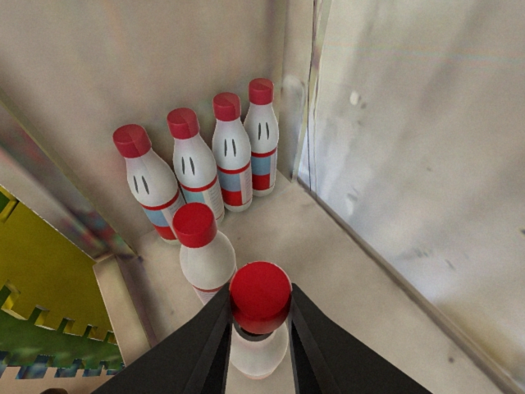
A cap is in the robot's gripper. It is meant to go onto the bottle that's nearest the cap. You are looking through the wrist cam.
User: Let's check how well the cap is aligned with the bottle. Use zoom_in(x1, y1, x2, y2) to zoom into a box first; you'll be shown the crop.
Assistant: zoom_in(210, 260, 310, 360)
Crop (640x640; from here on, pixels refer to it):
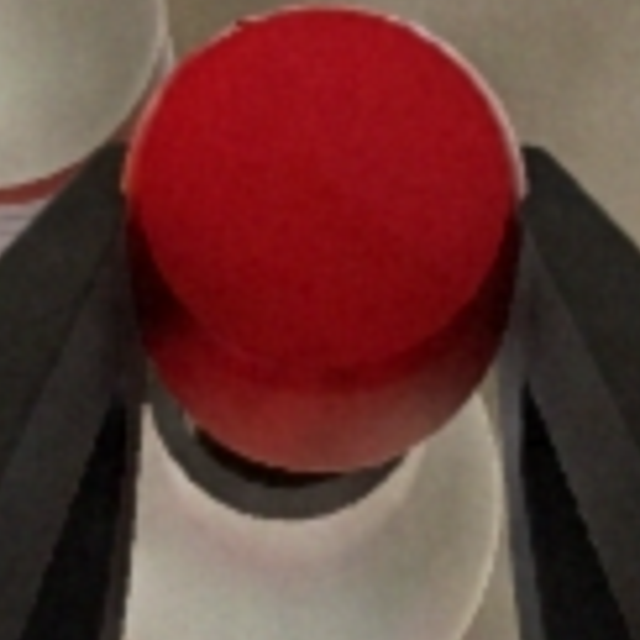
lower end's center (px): (322, 266)
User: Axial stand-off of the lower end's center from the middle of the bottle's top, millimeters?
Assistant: Can't tell exactly when looking along the axis: probably 3 to 17 mm. A side view would help.
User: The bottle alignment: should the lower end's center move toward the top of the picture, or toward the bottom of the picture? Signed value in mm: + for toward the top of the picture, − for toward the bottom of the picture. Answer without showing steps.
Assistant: -2.4
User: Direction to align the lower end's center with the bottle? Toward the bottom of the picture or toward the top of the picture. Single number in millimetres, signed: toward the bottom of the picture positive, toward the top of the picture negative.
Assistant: 2.4
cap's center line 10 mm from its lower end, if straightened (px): (323, 221)
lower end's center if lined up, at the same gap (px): (287, 304)
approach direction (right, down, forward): [-0.01, 0.61, 0.80]
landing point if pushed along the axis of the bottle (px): (321, 319)
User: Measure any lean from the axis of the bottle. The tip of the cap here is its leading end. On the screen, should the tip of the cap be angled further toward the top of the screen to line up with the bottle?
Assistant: Yes
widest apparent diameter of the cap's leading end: 385 px
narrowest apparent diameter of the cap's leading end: 377 px
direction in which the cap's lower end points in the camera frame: [-0.01, 0.69, 0.73]
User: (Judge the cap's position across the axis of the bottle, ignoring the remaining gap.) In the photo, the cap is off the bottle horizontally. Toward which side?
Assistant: The right side
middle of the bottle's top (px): (290, 355)
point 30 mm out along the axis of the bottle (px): (284, 233)
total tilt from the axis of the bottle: 6°
